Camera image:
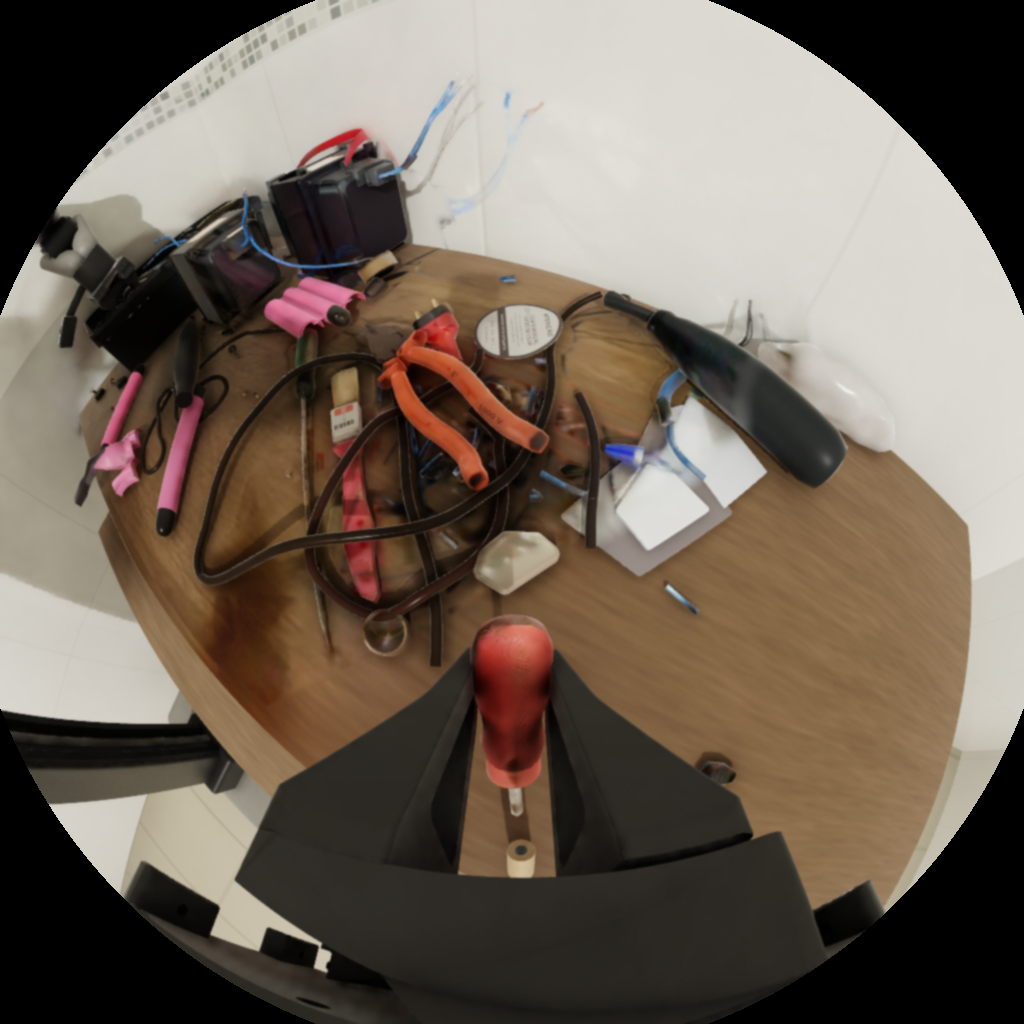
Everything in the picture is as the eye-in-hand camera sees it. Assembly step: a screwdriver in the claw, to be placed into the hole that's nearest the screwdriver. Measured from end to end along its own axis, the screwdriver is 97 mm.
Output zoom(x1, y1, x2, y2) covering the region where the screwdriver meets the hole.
zoom(470, 740, 590, 860)
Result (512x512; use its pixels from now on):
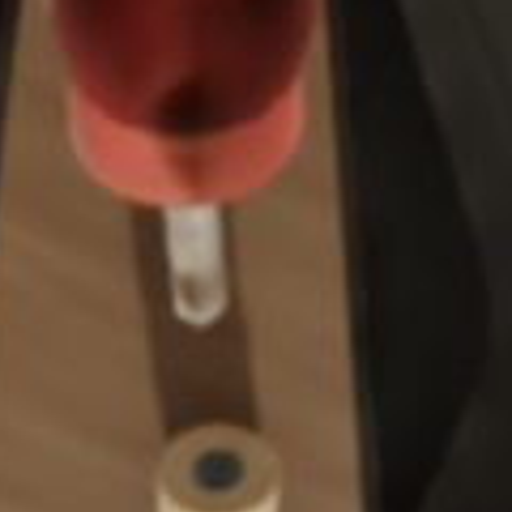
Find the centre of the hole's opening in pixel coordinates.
[218, 470]
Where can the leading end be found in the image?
[201, 318]
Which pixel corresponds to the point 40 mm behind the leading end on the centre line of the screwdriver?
[196, 87]
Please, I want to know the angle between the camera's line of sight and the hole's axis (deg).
28°
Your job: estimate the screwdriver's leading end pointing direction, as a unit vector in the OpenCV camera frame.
[0.02, 0.97, 0.26]
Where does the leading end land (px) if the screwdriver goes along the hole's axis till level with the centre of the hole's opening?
[201, 429]
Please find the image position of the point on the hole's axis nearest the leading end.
[219, 362]
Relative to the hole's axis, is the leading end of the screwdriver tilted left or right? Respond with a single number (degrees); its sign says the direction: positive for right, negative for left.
1
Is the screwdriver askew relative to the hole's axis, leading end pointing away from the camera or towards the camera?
Away
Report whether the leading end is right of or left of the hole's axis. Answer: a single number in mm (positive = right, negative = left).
-1.7
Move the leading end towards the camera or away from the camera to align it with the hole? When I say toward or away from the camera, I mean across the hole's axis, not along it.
Towards
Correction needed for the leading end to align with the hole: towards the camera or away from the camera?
Towards
